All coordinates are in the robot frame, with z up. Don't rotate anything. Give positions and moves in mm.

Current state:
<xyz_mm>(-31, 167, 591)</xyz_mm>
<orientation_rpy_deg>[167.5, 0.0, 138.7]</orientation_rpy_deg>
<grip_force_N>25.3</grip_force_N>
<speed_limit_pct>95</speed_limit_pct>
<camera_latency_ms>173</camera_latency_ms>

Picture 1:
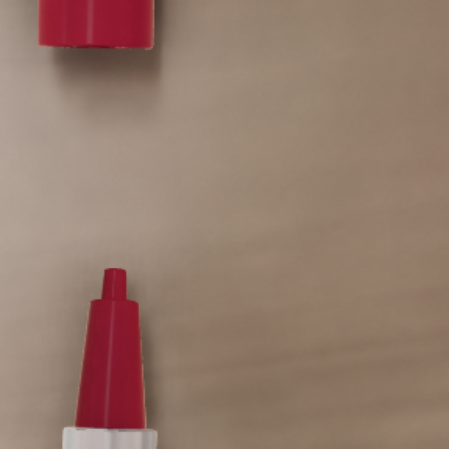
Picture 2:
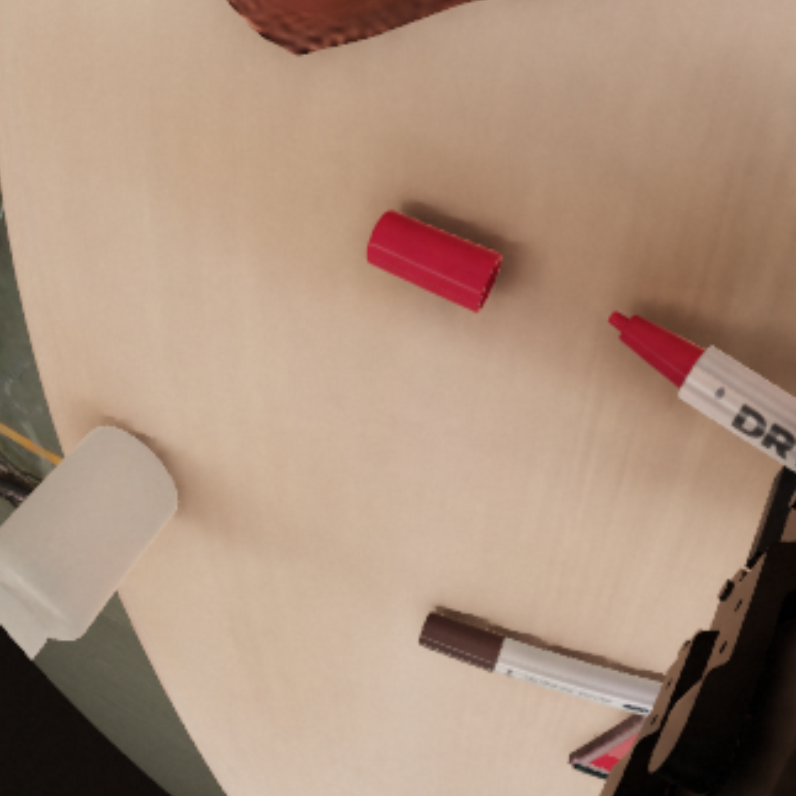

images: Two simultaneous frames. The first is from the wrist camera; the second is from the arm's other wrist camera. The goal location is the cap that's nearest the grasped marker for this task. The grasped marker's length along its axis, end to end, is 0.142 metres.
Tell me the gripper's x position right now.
-31
